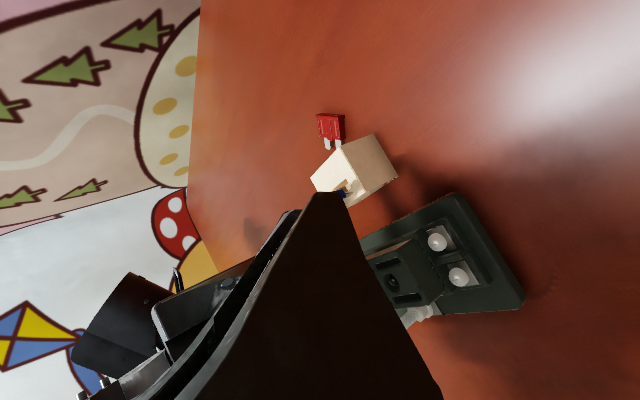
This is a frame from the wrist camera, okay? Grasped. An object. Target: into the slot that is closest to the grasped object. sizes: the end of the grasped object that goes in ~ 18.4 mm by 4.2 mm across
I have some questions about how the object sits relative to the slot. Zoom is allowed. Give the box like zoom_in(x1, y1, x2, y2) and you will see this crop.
zoom_in(290, 150, 390, 250)
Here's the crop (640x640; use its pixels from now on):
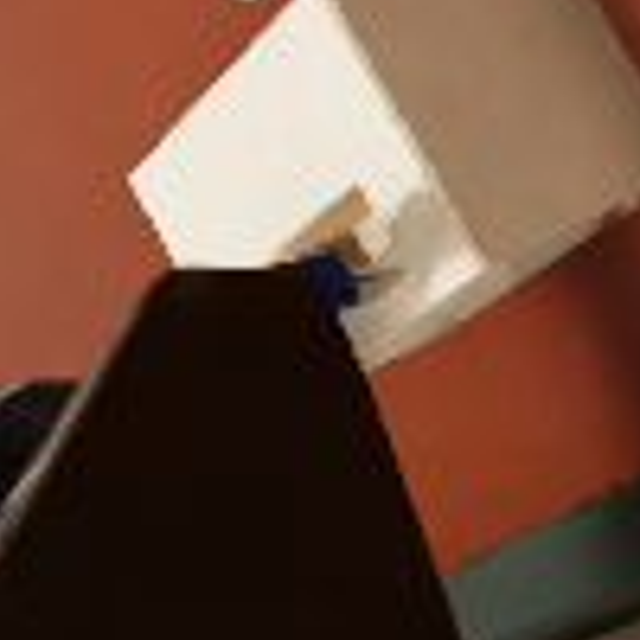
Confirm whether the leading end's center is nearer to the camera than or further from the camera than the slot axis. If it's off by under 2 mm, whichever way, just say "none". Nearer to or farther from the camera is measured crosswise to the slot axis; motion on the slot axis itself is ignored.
Nearer
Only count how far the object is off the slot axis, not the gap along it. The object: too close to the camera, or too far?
Too close
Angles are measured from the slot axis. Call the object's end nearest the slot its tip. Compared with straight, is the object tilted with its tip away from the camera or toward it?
It's tilted with its tip away from the camera.
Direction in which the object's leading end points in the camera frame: [0.78, -0.21, 0.59]
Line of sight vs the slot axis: 55°
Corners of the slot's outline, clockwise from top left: (242, 278), (357, 181), (393, 244), (274, 335)
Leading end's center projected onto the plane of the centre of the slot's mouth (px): (382, 300)
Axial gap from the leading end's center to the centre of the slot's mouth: 2 mm
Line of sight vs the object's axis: 50°
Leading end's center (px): (359, 311)
